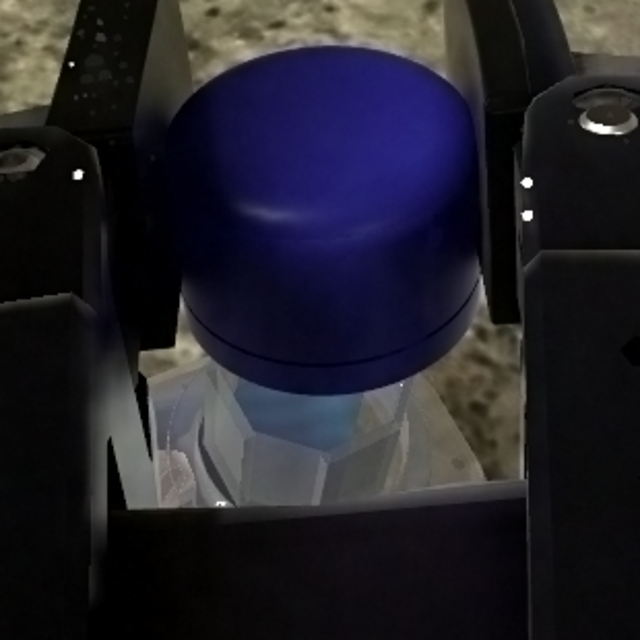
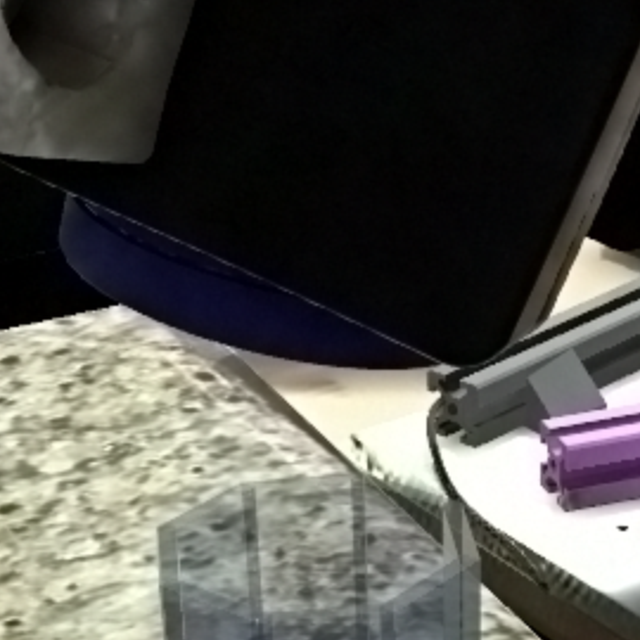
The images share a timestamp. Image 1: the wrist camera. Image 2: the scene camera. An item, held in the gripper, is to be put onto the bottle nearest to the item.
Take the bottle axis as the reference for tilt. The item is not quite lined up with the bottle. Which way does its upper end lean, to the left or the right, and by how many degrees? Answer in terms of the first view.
To the left, 11°
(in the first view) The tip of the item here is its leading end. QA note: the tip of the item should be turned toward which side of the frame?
Left
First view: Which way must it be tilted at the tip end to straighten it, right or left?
left
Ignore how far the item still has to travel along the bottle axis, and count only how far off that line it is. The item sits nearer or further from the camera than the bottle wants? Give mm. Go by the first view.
Nearer, 2 mm.
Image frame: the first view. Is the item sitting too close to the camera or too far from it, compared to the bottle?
Too close
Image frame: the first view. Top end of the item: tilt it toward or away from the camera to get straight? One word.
toward
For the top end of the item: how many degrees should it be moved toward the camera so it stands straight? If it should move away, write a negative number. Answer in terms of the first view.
+13°
